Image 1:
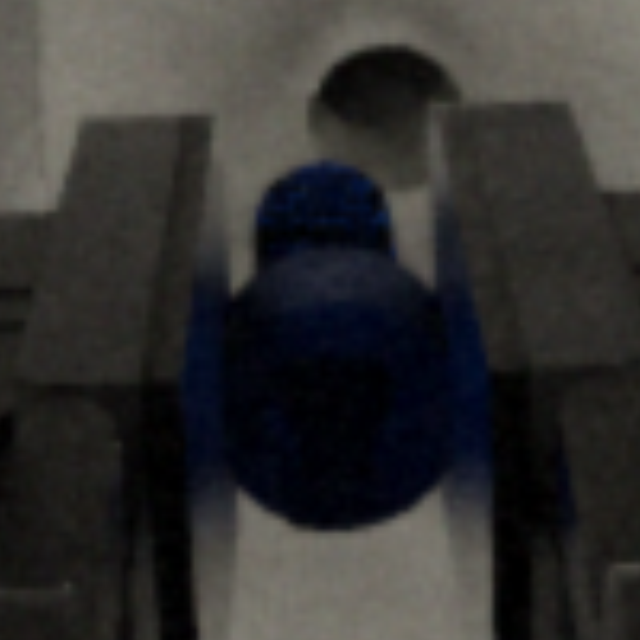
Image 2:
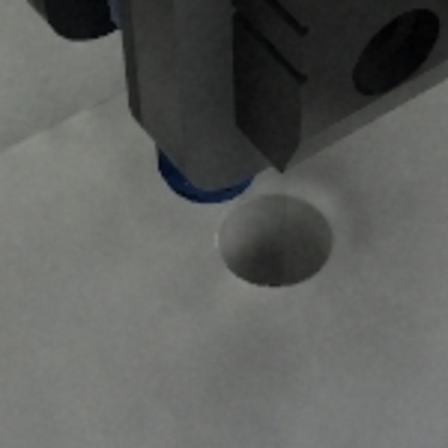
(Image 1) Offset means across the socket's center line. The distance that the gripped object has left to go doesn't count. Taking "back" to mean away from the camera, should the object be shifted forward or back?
forward
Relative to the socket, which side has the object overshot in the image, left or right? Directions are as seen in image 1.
Left
